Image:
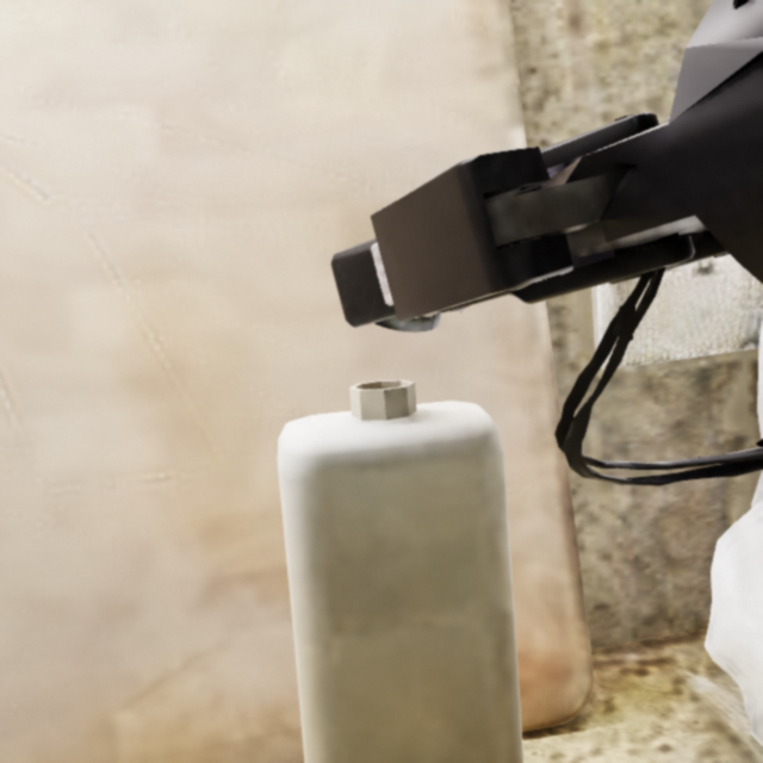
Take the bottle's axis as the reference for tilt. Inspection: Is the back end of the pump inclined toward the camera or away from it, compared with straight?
The back end is inclined 13° toward the camera.
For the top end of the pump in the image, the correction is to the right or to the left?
left
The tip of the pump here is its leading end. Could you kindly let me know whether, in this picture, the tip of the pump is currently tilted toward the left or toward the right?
The tip is tilted toward the left.
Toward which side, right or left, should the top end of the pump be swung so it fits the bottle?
left
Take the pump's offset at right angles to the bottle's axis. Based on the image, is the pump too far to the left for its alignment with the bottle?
No
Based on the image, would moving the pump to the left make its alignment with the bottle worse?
No
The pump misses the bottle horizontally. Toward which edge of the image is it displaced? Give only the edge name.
right
